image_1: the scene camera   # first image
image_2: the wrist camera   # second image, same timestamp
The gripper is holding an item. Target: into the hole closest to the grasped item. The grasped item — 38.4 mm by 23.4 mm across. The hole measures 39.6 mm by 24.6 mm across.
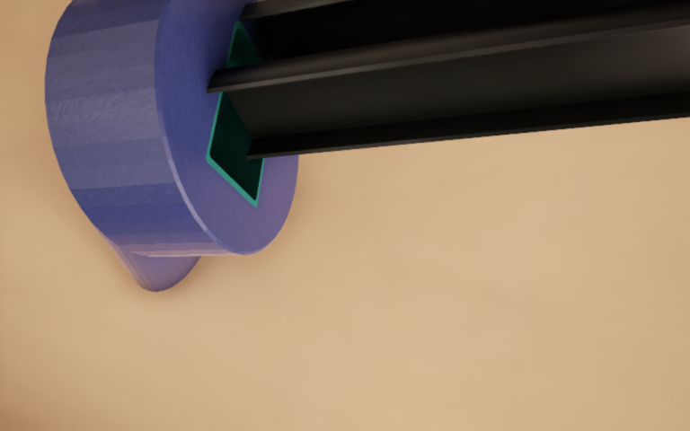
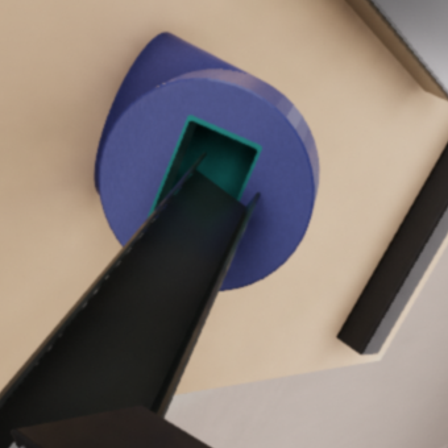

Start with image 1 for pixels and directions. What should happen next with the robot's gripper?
Turn the item 14° anticlockwise, as seen from its back end. Move the item 9 mm toward the bottom of the picture and 3 mm toward the viewer. Then push it straight in.
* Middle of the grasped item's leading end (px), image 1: (248, 78)
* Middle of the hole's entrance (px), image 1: (246, 114)
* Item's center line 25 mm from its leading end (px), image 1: (336, 65)
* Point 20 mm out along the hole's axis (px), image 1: (317, 106)
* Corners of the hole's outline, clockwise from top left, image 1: (237, 23), (275, 82), (255, 201), (208, 155)
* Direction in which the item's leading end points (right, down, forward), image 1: [-0.95, 0.05, 0.31]
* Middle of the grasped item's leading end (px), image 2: (200, 215)
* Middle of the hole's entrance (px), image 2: (201, 187)
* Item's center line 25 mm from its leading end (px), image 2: (185, 238)
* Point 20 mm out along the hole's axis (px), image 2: (189, 202)
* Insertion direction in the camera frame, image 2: [0.29, -0.16, 0.94]
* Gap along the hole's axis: 0 mm
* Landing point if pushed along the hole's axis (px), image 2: (200, 214)
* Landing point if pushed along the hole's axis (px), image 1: (246, 78)
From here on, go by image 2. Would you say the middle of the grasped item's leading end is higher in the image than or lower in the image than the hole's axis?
Lower
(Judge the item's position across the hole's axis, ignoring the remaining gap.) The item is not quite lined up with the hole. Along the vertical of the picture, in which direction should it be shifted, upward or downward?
Upward
